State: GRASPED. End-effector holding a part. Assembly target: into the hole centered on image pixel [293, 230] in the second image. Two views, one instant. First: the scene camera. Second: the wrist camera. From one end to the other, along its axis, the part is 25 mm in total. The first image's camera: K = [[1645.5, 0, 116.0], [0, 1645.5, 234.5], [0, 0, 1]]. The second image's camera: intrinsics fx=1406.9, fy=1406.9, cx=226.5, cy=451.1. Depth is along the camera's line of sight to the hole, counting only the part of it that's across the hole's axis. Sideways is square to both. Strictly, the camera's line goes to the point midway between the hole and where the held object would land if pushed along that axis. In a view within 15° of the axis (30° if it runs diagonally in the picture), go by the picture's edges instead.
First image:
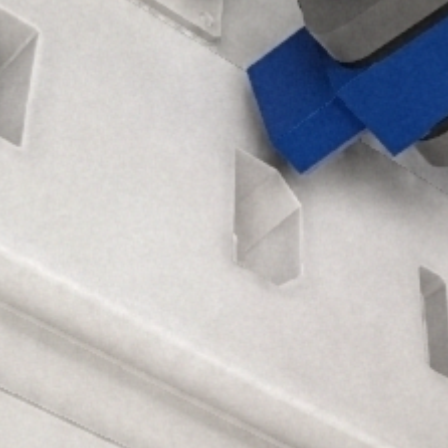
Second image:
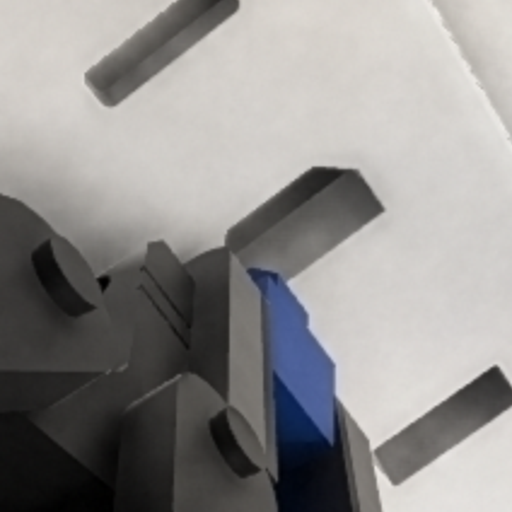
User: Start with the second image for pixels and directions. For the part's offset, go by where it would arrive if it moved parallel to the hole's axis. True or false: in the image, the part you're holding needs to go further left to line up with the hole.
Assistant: False
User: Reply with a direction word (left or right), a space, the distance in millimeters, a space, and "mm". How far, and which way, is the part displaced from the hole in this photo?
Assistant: left 11.5 mm
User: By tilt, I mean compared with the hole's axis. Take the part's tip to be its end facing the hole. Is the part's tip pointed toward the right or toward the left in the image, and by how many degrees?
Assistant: Toward the right, 16°
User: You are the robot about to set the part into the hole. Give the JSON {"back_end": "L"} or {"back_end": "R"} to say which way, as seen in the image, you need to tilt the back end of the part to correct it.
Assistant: {"back_end": "R"}
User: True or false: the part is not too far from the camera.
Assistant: False
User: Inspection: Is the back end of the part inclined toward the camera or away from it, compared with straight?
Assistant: The back end is inclined 13° toward the camera.
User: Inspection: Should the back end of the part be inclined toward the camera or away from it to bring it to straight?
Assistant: The back end should be inclined 13° away from the camera.
